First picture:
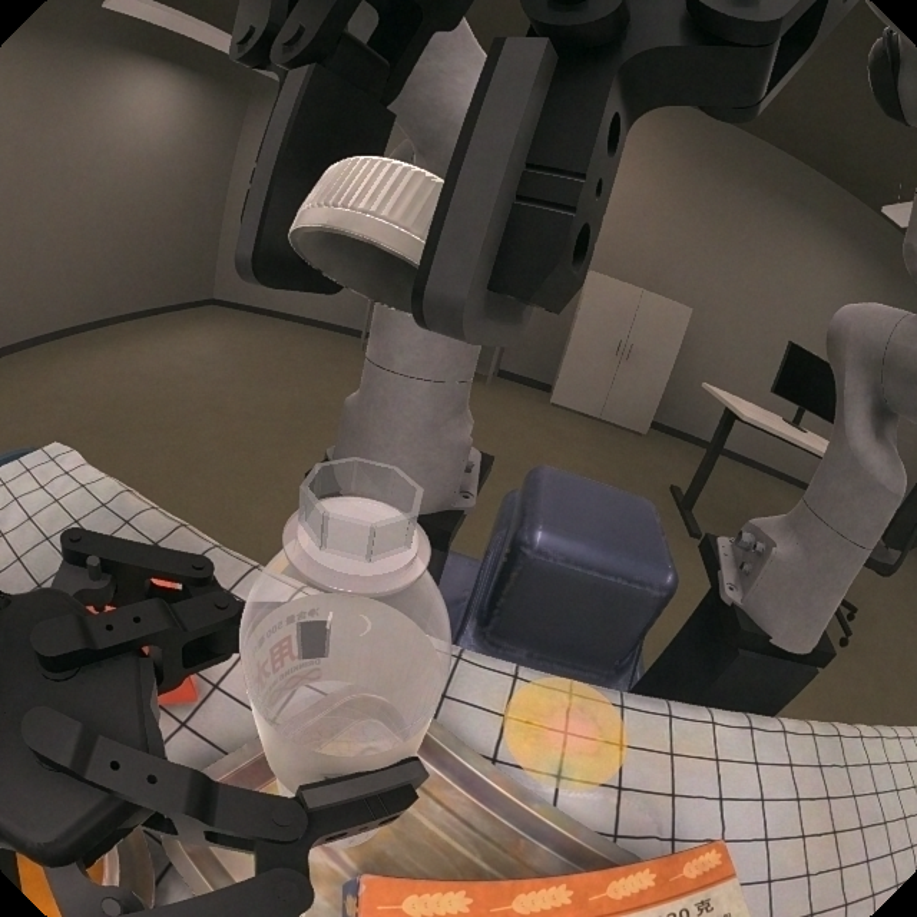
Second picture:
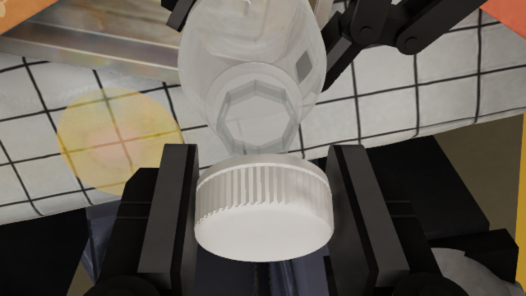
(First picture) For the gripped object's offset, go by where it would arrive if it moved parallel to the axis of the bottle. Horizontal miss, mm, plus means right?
-3.8 mm

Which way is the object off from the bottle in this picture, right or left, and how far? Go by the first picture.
Left, 3.8 mm

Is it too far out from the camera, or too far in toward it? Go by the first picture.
Too far in toward the camera, 5.3 mm.

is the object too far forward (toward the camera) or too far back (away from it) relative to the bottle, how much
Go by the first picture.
too far forward, 5.3 mm

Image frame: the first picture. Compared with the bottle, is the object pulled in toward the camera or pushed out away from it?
Pulled in

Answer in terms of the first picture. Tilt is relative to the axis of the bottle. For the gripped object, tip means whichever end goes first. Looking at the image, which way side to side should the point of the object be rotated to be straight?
Right

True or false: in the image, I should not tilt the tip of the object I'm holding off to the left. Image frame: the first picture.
True

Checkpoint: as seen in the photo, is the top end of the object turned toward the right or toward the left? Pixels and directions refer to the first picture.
right

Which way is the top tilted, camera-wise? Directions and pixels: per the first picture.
Away from the camera.

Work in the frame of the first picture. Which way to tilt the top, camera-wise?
Toward the camera.

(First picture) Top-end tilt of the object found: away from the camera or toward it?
The top end is tilted 22° away from the camera.
